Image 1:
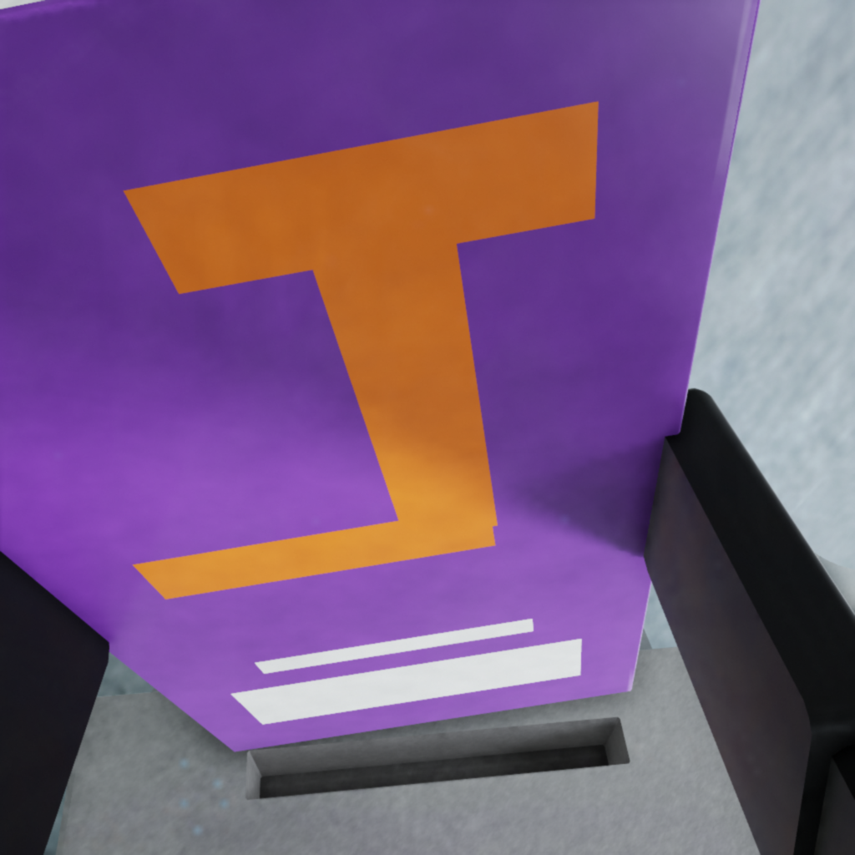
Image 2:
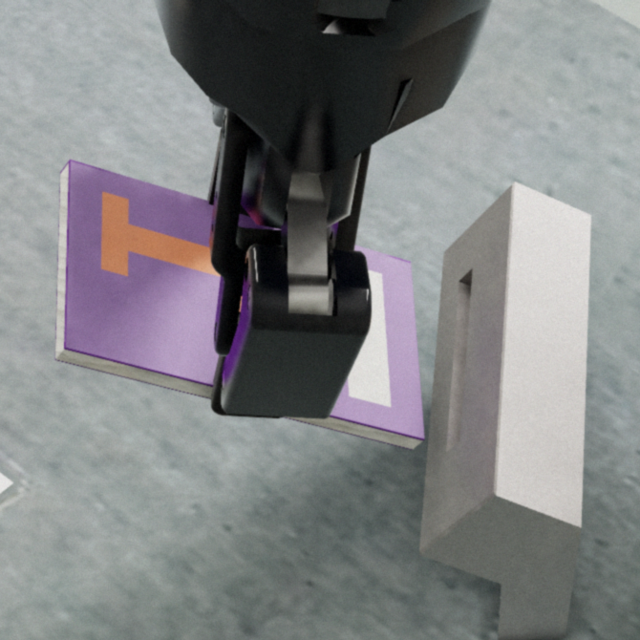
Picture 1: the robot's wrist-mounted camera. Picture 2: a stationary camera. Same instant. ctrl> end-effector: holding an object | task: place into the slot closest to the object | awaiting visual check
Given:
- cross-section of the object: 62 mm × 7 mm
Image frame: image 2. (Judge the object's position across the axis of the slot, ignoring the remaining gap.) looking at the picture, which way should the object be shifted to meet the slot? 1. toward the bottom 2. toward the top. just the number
2

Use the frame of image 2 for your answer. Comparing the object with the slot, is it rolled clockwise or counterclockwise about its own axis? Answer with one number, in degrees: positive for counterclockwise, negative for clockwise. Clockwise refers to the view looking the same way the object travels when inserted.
+1

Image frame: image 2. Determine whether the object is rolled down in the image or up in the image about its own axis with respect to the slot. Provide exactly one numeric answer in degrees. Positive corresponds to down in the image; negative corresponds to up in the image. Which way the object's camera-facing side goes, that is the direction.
-1

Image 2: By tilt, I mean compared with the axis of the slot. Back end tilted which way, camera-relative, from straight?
Toward the camera.

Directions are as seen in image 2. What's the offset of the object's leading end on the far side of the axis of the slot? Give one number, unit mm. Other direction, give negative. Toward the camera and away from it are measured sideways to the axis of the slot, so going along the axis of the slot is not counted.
+2.8

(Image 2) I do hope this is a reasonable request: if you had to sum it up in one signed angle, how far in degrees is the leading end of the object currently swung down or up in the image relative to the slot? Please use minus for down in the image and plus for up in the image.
+5°

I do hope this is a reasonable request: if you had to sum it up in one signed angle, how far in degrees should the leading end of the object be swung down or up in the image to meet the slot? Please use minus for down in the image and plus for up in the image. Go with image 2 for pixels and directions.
-5°

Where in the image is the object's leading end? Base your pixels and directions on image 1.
(427, 699)

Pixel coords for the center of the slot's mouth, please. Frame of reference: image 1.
(438, 757)

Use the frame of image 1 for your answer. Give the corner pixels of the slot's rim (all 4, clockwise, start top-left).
(247, 750), (619, 716), (630, 763), (245, 800)

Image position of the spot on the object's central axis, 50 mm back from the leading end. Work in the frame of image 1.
(363, 554)

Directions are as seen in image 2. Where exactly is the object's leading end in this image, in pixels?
(411, 353)

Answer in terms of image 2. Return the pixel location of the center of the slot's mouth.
(459, 357)

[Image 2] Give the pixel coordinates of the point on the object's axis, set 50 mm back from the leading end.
(263, 312)

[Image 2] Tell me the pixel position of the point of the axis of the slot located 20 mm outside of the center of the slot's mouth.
(401, 334)

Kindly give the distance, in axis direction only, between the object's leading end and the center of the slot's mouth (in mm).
13.5 mm

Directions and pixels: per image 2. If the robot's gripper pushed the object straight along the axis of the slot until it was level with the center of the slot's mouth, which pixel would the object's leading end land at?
(450, 369)

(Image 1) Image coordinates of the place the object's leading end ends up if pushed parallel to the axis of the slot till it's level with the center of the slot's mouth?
(427, 728)

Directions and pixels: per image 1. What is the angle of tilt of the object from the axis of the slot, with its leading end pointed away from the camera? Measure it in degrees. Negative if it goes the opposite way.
+3

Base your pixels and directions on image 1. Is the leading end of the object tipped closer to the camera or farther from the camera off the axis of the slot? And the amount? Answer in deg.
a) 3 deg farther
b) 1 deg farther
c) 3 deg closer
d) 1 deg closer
a
